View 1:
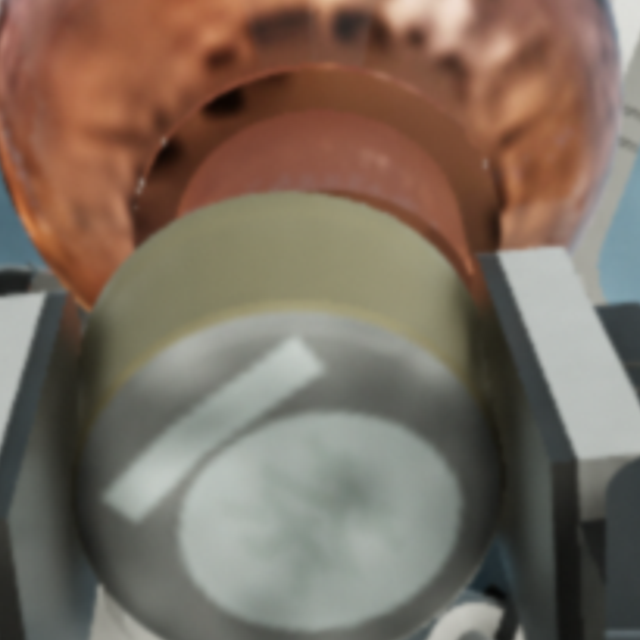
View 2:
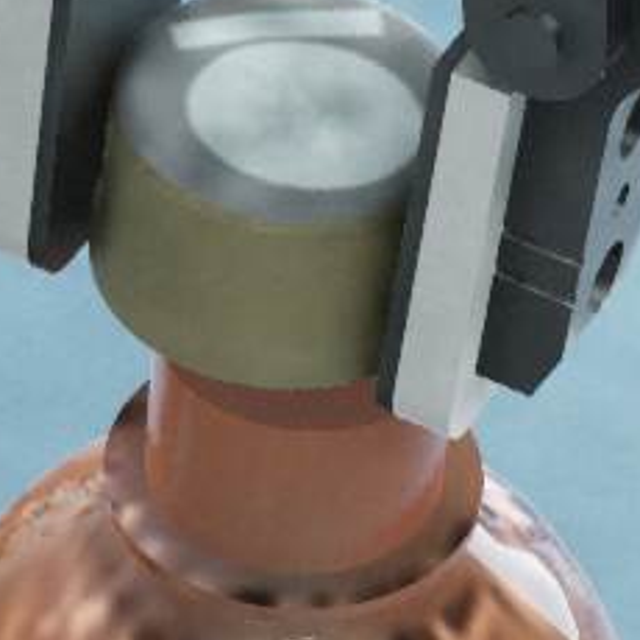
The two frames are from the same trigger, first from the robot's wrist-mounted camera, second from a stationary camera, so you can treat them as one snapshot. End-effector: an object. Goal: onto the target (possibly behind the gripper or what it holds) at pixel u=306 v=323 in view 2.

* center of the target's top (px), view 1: (324, 334)
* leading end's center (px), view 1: (285, 375)
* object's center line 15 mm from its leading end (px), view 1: (290, 481)
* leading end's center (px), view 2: (276, 259)
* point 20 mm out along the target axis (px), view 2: (320, 143)
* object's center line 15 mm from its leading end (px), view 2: (290, 122)
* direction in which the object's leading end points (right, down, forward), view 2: [-0.11, 0.73, 0.68]
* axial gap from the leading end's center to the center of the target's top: 5.9 mm
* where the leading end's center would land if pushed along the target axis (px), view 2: (272, 311)
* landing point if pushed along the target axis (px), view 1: (285, 338)
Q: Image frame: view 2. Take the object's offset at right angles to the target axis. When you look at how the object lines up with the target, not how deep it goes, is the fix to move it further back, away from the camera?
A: No
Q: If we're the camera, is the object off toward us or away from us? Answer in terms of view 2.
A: away from us
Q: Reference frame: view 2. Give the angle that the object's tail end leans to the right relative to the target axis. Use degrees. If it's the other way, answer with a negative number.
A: 1.3
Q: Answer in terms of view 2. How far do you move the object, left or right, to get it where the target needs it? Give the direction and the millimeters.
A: 2.8 mm right
